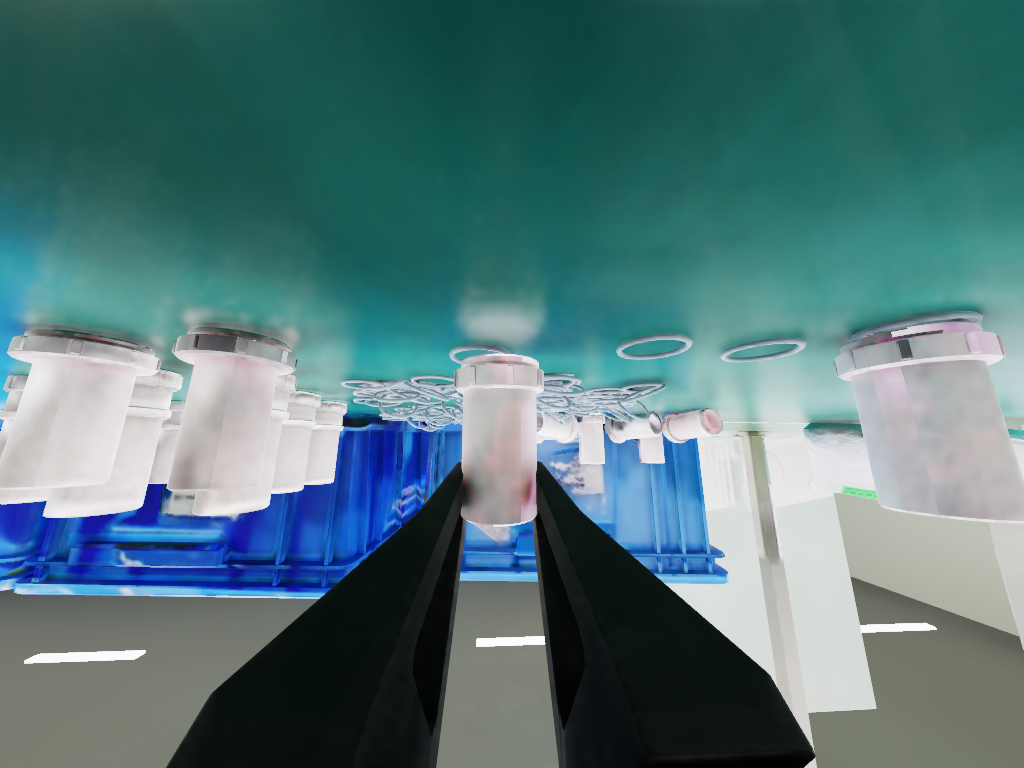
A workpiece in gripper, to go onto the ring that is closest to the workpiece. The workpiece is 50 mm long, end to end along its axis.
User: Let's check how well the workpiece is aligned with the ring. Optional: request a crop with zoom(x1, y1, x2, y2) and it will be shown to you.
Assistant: zoom(360, 300, 660, 600)
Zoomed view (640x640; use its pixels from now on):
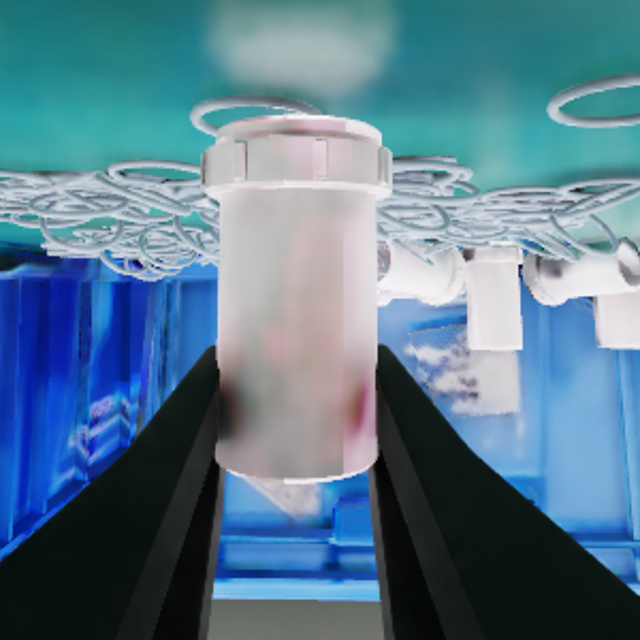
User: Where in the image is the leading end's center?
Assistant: (299, 132)
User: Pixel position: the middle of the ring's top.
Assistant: (257, 124)
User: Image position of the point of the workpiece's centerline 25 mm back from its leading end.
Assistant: (298, 288)
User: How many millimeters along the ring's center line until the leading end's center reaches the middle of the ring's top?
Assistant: 4.6 mm
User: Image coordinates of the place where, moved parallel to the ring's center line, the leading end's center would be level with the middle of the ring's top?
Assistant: (299, 105)
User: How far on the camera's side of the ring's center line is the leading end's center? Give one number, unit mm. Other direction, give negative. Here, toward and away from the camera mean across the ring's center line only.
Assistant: 11.8
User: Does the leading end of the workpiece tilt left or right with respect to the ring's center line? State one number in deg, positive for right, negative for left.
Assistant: -0.5
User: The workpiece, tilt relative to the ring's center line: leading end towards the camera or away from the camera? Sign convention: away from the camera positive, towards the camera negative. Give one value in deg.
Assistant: -4.3
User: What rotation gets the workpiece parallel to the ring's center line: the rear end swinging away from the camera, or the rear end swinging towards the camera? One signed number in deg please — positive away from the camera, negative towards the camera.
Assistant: -4.3
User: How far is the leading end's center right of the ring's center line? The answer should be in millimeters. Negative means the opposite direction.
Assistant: 7.1
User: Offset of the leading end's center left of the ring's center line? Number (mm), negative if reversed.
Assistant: -7.1
